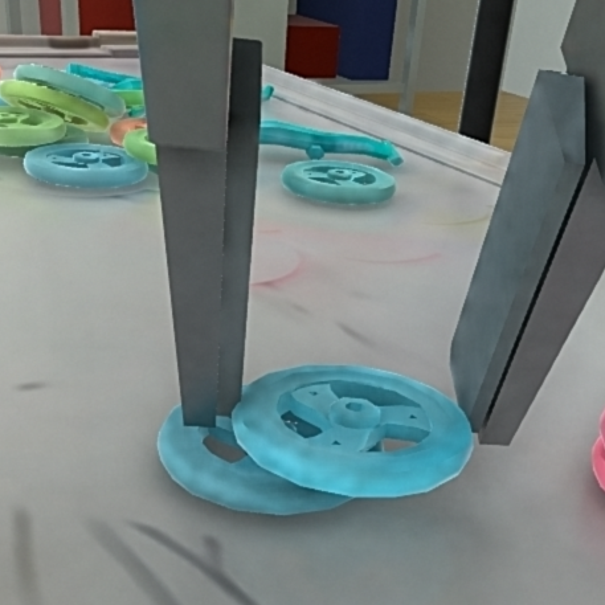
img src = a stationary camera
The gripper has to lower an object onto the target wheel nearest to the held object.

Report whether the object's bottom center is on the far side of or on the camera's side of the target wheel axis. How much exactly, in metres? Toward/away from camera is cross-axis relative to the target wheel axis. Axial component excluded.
camera's side, 0.0058 m
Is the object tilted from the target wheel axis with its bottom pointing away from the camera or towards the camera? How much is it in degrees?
towards, 1°
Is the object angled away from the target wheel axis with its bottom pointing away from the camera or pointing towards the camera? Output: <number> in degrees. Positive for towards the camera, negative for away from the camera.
1
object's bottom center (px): (350,442)
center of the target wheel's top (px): (273,427)
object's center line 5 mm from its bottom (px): (355,406)
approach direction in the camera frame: [-0.09, 0.83, 0.55]
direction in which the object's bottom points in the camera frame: [-0.11, 0.84, 0.53]
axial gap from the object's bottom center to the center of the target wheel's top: 0.0021 m
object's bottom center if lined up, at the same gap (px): (274,413)
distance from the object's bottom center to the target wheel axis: 0.0117 m
